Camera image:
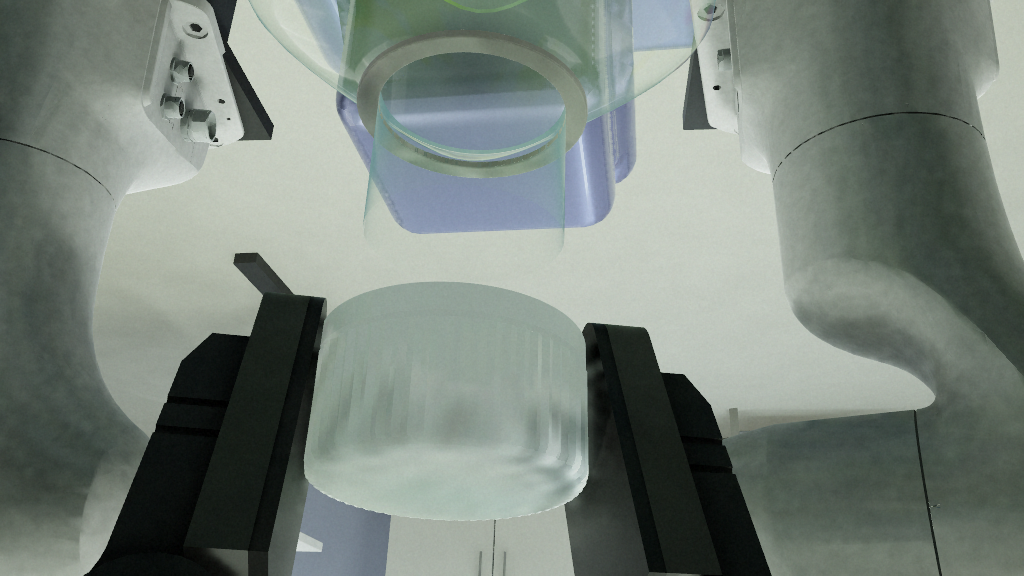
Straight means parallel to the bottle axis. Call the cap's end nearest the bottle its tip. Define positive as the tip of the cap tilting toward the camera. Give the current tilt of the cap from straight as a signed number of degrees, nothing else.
-3.9
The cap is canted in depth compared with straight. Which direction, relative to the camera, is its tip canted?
Away from the camera
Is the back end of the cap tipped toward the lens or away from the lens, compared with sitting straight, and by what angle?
Toward the lens, 3.9°
